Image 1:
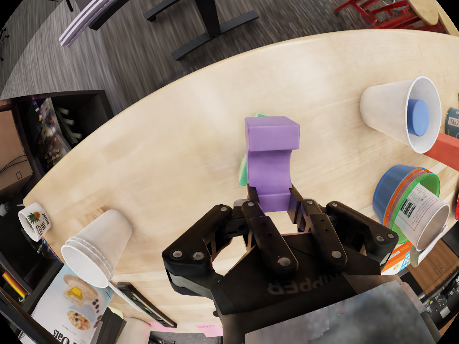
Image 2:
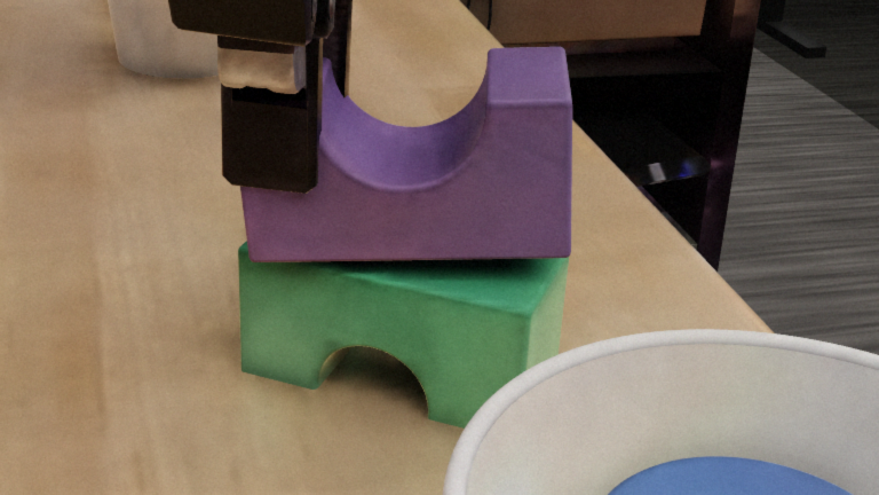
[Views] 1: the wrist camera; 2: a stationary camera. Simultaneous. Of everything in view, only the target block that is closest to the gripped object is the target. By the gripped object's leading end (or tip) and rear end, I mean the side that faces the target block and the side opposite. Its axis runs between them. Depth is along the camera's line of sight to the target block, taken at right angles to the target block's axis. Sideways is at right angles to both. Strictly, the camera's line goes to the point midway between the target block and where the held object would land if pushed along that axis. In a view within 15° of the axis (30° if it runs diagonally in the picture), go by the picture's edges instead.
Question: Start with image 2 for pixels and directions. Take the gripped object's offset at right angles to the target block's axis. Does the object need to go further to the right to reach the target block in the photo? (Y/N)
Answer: N
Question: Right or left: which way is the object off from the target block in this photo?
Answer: It's off to the right.
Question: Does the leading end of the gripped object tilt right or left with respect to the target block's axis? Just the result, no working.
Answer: right
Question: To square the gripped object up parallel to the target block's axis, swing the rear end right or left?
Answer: right
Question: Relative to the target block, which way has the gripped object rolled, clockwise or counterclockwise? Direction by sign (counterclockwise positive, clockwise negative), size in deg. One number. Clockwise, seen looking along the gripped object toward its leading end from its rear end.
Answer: 17.5
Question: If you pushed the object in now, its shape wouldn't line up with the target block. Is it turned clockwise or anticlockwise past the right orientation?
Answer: It's turned anticlockwise past it.
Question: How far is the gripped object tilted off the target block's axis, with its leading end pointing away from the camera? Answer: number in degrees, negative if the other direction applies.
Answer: 0.4
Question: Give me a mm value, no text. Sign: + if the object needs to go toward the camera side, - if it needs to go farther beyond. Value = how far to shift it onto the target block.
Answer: 1.4
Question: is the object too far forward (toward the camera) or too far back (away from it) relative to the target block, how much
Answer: too far back, 1.4 mm
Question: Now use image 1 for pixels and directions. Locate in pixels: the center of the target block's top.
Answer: (266, 155)
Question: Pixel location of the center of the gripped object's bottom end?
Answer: (265, 155)
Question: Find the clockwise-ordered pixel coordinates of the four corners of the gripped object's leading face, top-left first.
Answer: (244, 117), (285, 115), (282, 188), (247, 190)
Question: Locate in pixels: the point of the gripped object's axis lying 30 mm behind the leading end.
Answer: (272, 169)
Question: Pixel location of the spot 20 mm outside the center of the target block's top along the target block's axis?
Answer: (270, 161)
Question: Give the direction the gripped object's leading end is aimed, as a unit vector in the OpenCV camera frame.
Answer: [0.01, -0.44, 0.90]
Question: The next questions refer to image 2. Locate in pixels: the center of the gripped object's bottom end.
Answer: (413, 225)
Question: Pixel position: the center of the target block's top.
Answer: (406, 246)
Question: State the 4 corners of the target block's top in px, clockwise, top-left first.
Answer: (234, 247), (301, 189), (572, 245), (530, 313)
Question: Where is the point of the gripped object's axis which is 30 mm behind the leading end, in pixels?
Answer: (407, 111)
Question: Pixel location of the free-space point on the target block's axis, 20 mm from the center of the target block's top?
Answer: (409, 171)
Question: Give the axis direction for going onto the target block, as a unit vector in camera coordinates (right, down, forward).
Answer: [-0.05, 0.89, 0.46]
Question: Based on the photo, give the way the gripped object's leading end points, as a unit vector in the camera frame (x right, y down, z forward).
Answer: [0.04, 0.88, 0.46]
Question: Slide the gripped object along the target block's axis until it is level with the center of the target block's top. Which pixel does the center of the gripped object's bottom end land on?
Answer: (413, 243)
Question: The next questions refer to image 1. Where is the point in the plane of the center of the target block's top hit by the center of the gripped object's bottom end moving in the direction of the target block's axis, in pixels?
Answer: (265, 154)
